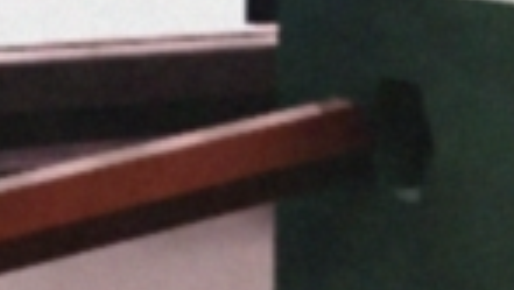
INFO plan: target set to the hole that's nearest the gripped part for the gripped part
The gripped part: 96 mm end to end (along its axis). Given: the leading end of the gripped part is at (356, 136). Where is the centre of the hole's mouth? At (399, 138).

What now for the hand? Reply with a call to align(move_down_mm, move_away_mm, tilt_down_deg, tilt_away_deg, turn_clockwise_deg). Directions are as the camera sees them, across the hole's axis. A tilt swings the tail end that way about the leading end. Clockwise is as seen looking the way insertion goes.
align(0.5, -4.3, -8, -1, 0)
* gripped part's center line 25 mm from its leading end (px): (72, 207)
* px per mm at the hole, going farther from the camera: 6.7
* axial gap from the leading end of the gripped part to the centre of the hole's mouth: 1.4 mm
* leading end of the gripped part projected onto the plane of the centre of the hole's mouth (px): (370, 135)
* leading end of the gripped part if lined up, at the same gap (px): (384, 139)
